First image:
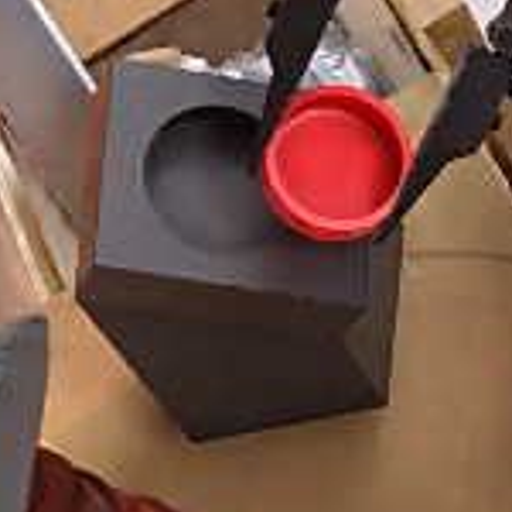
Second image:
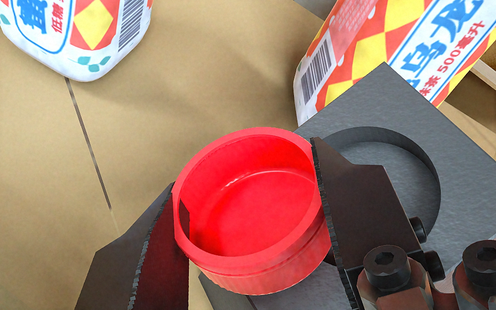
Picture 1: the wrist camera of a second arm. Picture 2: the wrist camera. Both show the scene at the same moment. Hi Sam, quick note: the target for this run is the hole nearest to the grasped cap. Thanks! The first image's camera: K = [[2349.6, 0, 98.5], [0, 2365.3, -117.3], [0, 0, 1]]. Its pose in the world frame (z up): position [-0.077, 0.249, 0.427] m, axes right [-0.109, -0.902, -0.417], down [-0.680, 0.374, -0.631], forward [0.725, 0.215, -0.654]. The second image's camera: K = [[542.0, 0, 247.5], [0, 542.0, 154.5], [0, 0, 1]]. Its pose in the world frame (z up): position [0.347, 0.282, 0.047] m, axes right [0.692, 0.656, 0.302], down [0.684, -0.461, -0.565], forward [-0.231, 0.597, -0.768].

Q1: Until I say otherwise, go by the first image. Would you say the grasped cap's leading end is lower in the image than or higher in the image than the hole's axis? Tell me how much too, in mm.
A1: Lower, 3.4 mm
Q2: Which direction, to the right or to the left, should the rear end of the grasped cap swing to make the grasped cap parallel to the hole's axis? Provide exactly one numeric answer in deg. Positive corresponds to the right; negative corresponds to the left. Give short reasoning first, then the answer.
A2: Leading end at (329, 172)
10 mm back along its center line: (335, 163)
If it were straight, that would be at (339, 158)
The difference has a component of 4.9 px to the left
At about 3.58 px/mm, that's 4.9 / 3.58 = 1.4 mm
Its rear end leans asin(1.4 / 10) = 8° that way, so its leading end points to the right
Answer: +8
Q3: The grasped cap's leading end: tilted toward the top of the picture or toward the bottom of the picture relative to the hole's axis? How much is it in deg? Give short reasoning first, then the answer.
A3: Leading end at (329, 172)
10 mm back along its center line: (335, 163)
If it were straight, that would be at (339, 158)
The difference has a component of 5.2 px toward the bottom of the picture
At about 3.48 px/mm, that's 5.2 / 3.48 = 1.5 mm
Its rear end leans asin(1.5 / 10) = 9° that way, so its leading end points toward the top of the picture
Answer: Up, 9°
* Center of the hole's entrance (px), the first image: (220, 178)
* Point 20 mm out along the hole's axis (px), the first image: (237, 151)
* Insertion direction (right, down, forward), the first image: [-0.19, 0.47, 0.86]
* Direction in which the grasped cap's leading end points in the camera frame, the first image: [-0.05, 0.34, 0.94]
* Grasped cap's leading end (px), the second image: (265, 227)
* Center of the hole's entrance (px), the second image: (359, 194)
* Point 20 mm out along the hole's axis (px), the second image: (347, 166)
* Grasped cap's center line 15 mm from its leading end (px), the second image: (247, 197)
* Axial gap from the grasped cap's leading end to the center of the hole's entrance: 18.5 mm
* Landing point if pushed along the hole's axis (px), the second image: (285, 247)
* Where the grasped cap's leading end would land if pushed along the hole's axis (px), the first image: (311, 196)
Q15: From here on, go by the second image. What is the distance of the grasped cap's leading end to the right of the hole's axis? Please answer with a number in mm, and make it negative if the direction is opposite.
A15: -22.9
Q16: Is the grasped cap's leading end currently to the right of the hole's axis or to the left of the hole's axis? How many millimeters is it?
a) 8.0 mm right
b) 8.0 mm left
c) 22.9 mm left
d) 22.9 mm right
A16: c
